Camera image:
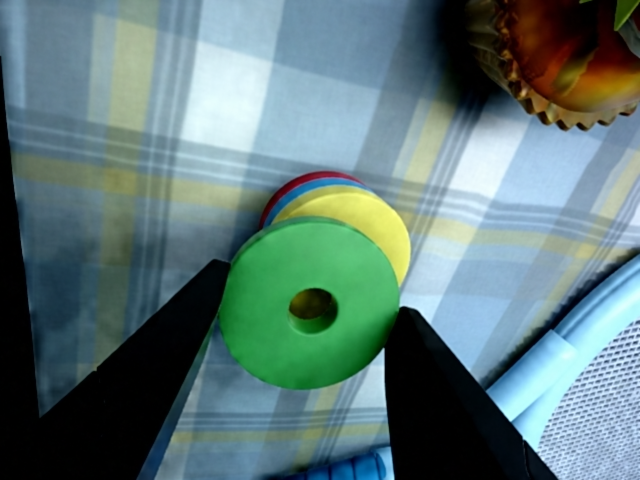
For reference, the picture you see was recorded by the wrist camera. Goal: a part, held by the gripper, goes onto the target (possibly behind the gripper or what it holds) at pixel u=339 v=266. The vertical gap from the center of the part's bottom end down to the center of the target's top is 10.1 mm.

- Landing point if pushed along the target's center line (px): (302, 277)
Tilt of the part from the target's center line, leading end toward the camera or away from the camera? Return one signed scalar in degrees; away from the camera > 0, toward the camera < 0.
11
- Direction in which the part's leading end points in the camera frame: [-0.17, -0.25, 0.95]
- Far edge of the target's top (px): (360, 321)
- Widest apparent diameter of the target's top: 153 px
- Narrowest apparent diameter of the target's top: 128 px
